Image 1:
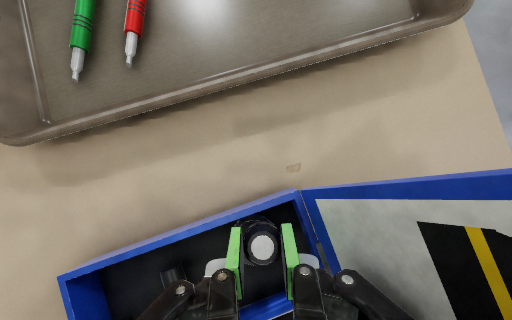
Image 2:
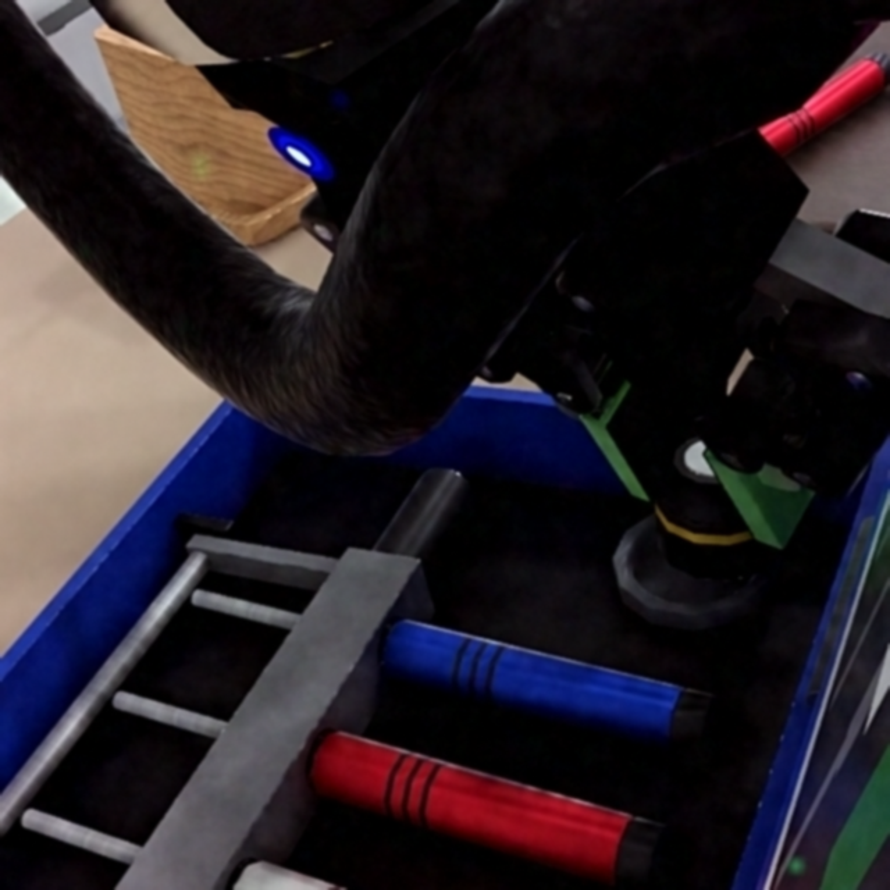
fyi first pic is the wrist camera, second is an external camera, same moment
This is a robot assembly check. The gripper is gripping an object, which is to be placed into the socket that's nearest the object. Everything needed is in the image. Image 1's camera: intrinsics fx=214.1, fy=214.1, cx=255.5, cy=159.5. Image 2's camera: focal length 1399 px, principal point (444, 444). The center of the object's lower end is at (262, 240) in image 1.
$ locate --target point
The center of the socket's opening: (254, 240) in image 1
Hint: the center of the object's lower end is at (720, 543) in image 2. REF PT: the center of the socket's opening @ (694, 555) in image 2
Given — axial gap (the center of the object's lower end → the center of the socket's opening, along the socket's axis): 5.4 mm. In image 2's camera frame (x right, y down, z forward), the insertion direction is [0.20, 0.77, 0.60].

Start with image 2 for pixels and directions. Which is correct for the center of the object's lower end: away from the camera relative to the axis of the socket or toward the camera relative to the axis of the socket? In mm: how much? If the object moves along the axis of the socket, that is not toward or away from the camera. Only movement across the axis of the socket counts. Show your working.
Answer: Image 2: leading end at (720, 543), socket at (694, 555)
Image 1: leading end at (262, 240), socket at (254, 240)
Let g be the gap along the axis, d the offset away from image 2's camera, and s the offset to the right in image 2
s ≈ 6.4 mm
In image 2 it looks 1.9 mm out along the axis: 0.73 g + 0.68 d - 0.01 s = 1.9
In image 1 it looks -1.3 mm out along the axis: 0.29 g - 0.63 d - 0.72 s = -1.3
Solving: g = 5.3 mm, d = -2.8 mm
=> Toward, 2.8 mm
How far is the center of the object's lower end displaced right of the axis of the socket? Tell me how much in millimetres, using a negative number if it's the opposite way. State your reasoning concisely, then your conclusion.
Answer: Leading end at (720, 543), socket at (694, 555)
Gap along the axis ≈ 5.4 mm
Pushed straight in, it lands at (722, 560)
Its miss has a component of 27.2 px right
Scale that way ≈ 4.27 px/mm
Offset = 27.2 / 4.27 = 6.4 mm
=> 6.4
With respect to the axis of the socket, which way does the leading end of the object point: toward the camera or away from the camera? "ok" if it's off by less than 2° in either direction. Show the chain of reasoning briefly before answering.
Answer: Leading end at (720, 543)
10 mm back along its center line: (719, 509)
If it were straight, that would be at (716, 512)
The difference has a component of 2.2 px away from the camera
At about 2.88 px/mm, that's 2.2 / 2.88 = 0.8 mm
Its back end leans asin(0.8 / 10) = 5° that way, so its leading end points toward the camera
=> Toward
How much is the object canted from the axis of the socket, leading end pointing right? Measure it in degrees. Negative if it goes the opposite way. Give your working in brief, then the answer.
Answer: Leading end at (720, 543)
10 mm back along its center line: (719, 509)
If it were straight, that would be at (716, 512)
The difference has a component of 3.0 px right
At about 4.42 px/mm, that's 3.0 / 4.42 = 0.7 mm
Its back end leans asin(0.7 / 10) = 4° that way, so its leading end points left
=> -4
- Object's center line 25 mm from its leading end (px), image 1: (262, 247)
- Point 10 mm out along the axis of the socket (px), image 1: (253, 244)
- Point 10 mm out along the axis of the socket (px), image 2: (690, 524)
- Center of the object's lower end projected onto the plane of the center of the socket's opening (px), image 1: (262, 237)
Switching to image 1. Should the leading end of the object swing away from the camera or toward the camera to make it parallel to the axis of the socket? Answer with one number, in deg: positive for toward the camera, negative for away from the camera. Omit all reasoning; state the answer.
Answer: 6
